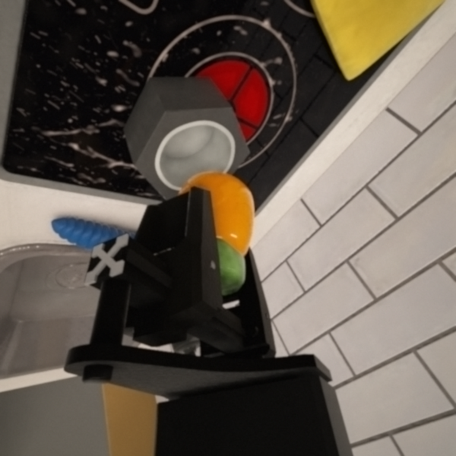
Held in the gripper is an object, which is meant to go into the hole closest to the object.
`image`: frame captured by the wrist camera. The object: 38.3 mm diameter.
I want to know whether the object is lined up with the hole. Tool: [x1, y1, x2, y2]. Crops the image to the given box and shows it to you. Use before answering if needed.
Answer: [130, 80, 280, 230]
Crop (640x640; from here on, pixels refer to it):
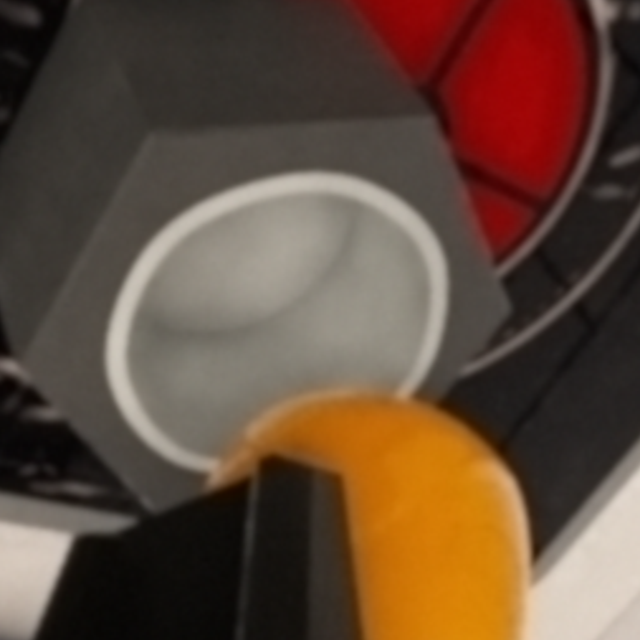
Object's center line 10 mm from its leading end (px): [360, 545]
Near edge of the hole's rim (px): [218, 213]
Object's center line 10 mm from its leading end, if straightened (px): [404, 535]
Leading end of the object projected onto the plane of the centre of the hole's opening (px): [310, 352]

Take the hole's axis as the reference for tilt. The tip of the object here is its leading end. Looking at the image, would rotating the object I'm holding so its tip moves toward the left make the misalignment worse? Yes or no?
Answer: No
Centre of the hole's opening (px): [283, 339]
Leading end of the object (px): [372, 473]

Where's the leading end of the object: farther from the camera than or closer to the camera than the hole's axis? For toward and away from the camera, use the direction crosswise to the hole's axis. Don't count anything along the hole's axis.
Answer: Farther
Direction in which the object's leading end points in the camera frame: [0.11, -0.85, 0.52]
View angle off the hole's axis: 41°
